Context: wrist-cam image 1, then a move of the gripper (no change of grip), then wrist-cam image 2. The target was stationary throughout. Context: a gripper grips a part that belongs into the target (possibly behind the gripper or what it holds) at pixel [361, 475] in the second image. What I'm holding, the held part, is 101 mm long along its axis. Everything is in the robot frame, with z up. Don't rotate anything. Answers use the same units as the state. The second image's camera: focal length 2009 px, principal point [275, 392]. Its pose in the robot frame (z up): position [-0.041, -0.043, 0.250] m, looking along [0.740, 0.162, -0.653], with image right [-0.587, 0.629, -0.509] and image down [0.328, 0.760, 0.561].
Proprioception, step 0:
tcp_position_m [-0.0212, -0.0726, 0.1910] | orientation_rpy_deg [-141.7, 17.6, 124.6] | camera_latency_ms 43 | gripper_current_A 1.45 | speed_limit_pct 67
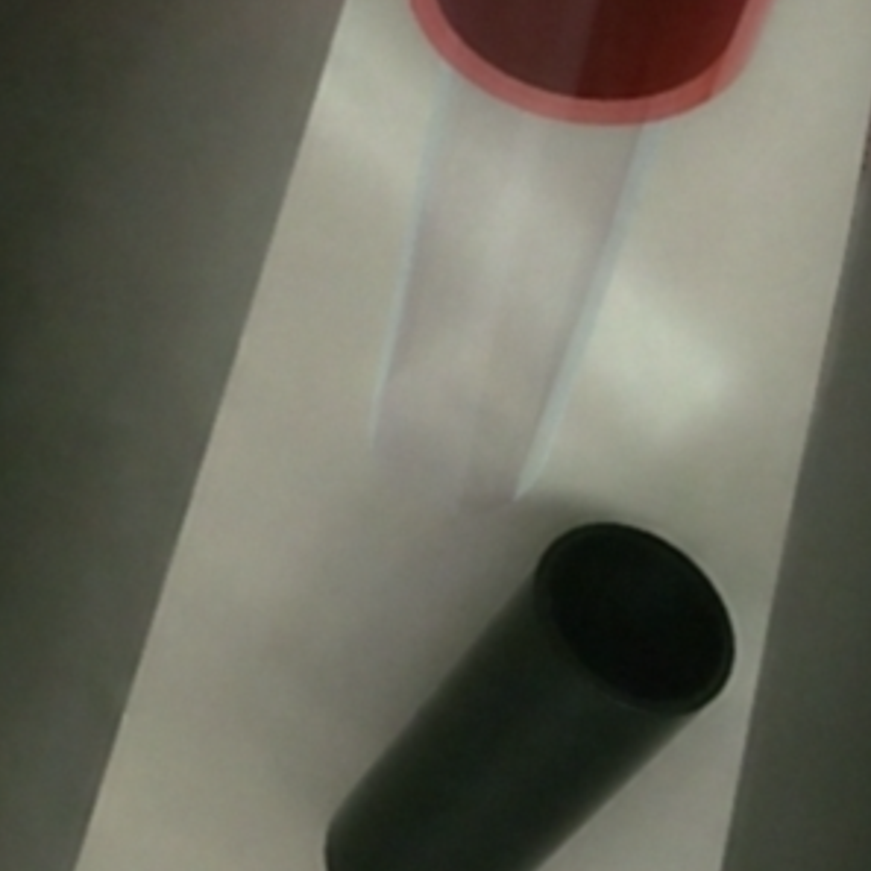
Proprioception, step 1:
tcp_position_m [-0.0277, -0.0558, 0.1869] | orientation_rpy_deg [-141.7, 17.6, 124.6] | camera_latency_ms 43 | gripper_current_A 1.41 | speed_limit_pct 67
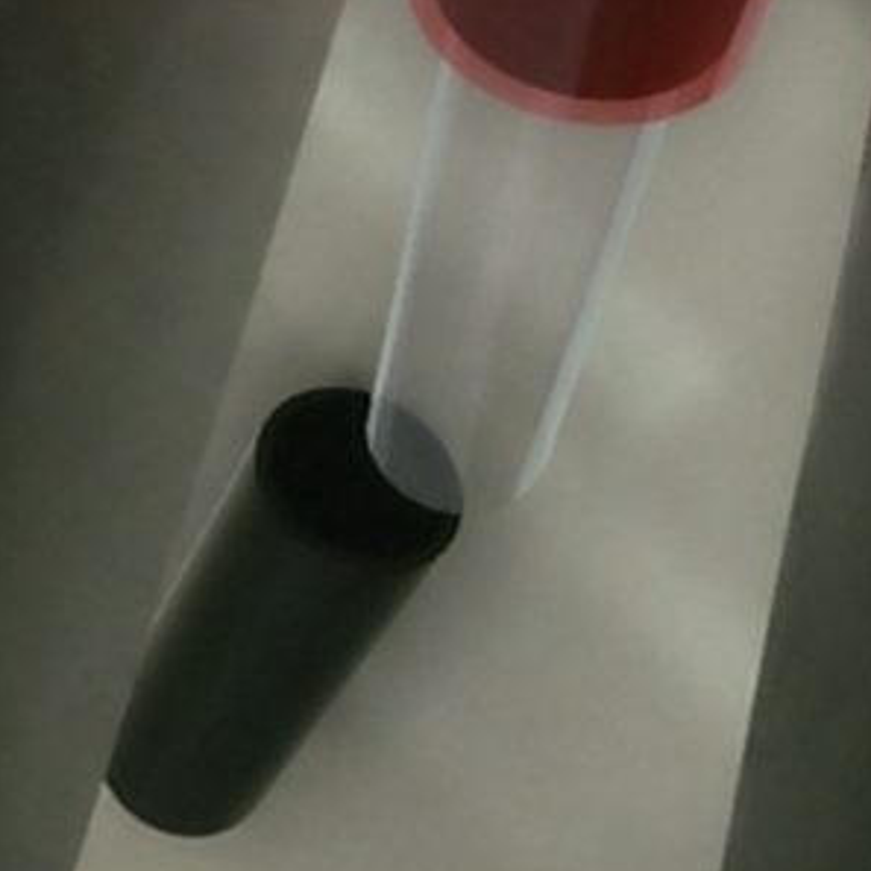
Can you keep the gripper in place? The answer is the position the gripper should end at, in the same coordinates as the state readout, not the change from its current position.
[-0.0277, -0.0558, 0.1869]
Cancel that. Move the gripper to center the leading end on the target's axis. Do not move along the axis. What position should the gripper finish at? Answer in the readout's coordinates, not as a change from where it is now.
[-0.0265, -0.0589, 0.1859]
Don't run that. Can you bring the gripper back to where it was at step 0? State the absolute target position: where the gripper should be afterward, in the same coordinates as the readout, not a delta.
[-0.0212, -0.0726, 0.1910]
